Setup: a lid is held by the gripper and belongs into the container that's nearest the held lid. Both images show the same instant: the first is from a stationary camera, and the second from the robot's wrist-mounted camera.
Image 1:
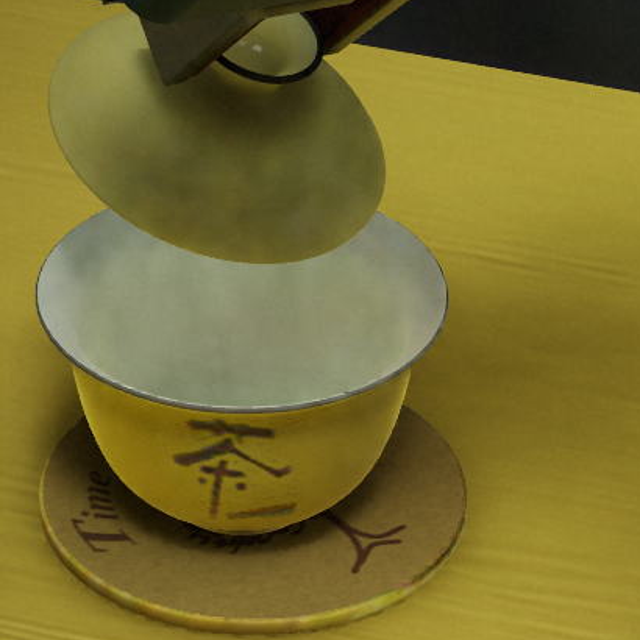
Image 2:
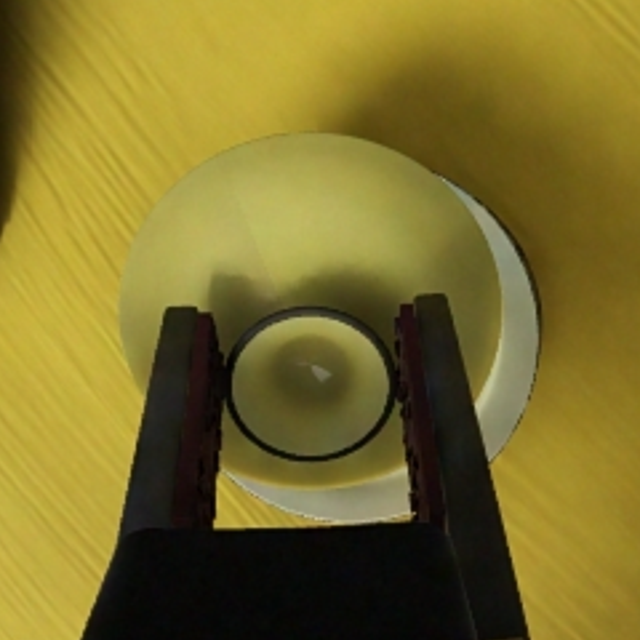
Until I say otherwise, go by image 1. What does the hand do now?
Tilt the lid's tail end 16 degrees left and 12 degrees away from the camera, pivoting on its leading end. Shift the lid 5.6 mm right and 3.1 mm towards the camera. Then slide it straight in.

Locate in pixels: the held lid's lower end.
(218, 136)

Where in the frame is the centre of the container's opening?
(243, 290)

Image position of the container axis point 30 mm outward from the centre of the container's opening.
(243, 174)

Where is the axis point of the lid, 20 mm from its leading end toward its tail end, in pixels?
(244, 70)

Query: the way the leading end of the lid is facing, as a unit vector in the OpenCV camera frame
[-0.36, 0.63, 0.69]

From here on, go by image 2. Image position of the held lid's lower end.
(310, 322)

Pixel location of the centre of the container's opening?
(347, 340)

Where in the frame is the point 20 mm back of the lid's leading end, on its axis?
(310, 362)

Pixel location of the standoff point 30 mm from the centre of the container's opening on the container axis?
(332, 347)

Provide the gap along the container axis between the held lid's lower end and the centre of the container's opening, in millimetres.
37.7

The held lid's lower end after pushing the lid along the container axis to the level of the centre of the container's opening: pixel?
(334, 317)

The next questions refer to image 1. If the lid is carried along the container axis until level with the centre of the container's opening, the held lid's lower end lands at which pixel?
(217, 282)
